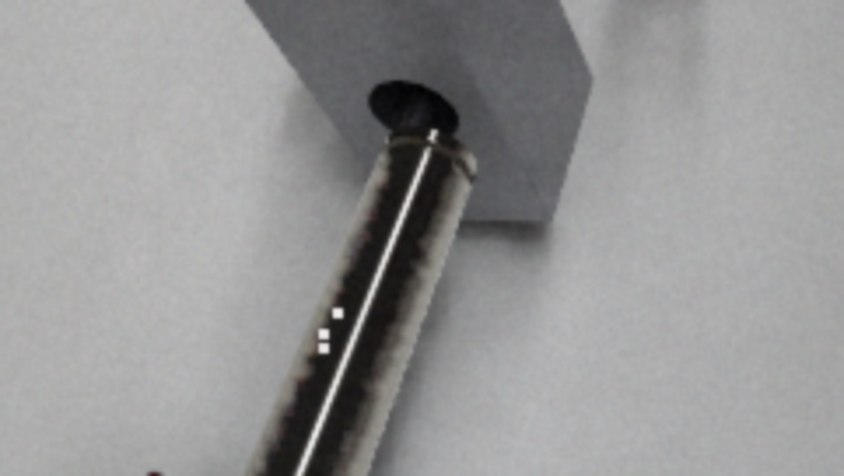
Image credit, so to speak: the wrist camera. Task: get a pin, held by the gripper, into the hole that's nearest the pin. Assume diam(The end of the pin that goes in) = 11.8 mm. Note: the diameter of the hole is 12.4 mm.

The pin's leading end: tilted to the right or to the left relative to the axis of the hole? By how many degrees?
1° right

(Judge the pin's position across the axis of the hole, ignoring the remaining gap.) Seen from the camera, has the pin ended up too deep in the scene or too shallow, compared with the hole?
Too shallow

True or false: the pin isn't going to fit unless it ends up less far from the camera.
False

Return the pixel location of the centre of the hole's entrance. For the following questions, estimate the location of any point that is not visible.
(413, 112)

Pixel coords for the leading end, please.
(431, 155)

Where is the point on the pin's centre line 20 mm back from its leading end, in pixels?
(377, 291)

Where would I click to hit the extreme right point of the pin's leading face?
(476, 173)

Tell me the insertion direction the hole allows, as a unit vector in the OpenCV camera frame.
[0.34, -0.80, 0.49]

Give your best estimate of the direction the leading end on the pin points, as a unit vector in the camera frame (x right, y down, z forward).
[0.35, -0.79, 0.50]

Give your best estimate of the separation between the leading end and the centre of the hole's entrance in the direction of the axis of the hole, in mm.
7.5

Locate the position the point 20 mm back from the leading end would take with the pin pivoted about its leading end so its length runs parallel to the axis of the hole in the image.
(379, 293)

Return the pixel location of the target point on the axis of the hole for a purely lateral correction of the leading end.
(395, 157)

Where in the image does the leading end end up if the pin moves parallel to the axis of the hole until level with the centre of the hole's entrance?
(449, 109)
